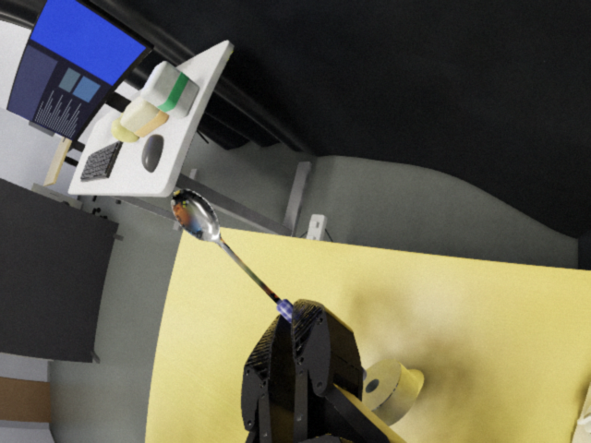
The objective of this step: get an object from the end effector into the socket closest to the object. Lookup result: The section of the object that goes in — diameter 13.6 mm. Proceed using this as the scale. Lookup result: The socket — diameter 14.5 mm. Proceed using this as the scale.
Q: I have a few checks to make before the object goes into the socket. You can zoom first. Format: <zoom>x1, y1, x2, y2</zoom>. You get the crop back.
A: <zoom>330, 340, 430, 440</zoom>
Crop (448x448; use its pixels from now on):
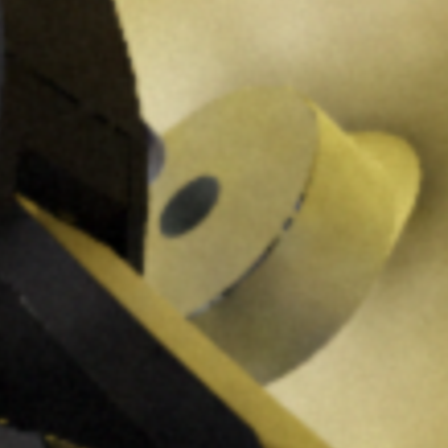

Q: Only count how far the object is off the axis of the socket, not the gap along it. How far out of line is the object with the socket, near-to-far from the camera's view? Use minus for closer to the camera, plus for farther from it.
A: +6.0 mm

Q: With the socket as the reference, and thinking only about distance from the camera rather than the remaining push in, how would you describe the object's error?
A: Further from the camera than the target

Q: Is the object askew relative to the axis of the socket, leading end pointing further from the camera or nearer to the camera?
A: Further

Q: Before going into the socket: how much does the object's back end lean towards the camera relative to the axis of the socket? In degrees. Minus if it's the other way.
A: 8

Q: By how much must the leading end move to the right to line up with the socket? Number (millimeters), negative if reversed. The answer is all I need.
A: 0.2

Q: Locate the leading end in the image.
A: (149, 174)

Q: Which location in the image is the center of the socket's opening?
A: (189, 206)

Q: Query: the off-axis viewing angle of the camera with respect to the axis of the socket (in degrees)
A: 58

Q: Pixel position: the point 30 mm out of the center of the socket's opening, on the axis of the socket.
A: (82, 115)

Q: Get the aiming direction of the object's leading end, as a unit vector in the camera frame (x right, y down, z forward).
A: [0.68, 0.73, 0.09]

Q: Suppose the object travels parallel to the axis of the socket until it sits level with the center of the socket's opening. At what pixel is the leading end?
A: (176, 196)
